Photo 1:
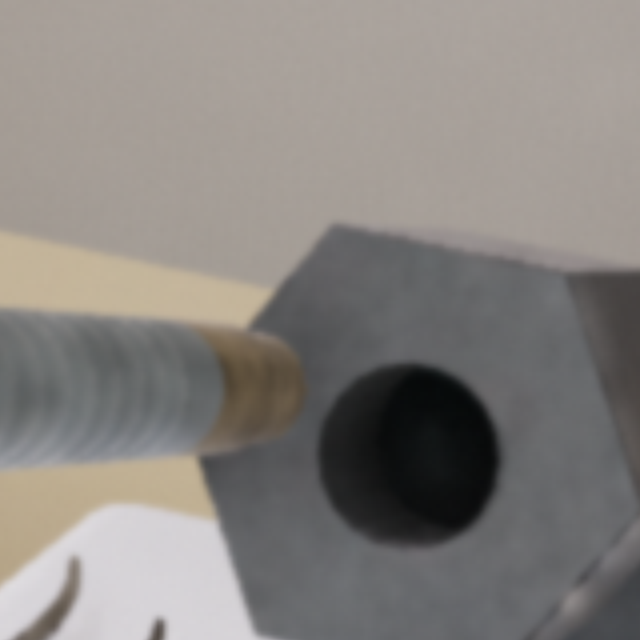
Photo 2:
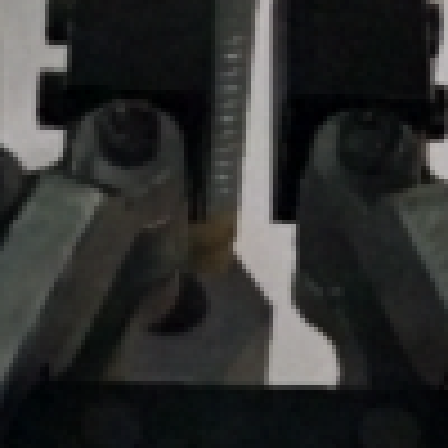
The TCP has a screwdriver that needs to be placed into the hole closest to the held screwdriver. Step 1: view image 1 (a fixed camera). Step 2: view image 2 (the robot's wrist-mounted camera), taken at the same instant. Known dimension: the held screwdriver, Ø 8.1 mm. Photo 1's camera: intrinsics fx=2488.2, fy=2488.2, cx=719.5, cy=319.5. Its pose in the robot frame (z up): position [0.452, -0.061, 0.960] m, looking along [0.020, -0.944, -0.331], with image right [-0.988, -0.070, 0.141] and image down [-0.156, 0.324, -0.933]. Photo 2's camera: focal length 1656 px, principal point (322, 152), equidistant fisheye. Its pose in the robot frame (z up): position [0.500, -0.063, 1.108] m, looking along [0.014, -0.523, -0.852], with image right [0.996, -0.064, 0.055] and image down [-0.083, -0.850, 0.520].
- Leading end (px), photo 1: (260, 388)
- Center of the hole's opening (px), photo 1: (407, 456)
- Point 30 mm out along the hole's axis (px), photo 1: (267, 494)
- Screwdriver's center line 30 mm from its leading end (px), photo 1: (72, 388)
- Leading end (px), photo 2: (208, 263)
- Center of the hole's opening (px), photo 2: (167, 301)
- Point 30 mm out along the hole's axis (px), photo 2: (170, 182)
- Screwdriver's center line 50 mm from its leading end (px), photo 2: (223, 43)
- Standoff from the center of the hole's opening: 16.2 mm
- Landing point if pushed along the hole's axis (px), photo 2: (205, 325)
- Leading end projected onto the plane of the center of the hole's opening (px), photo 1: (336, 377)
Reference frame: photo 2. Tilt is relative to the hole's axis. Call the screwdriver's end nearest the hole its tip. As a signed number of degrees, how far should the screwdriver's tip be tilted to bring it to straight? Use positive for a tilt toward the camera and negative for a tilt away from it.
+3°
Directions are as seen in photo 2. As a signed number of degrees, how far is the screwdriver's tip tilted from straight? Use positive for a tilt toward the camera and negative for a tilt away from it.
-3°
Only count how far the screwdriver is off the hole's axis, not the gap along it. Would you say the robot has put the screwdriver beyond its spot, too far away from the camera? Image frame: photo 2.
No
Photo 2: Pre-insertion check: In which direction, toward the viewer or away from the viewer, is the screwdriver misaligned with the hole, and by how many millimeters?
Toward the viewer, 4.4 mm
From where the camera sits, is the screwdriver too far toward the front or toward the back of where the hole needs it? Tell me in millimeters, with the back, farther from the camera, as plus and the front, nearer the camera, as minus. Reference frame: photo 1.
+4.1 mm
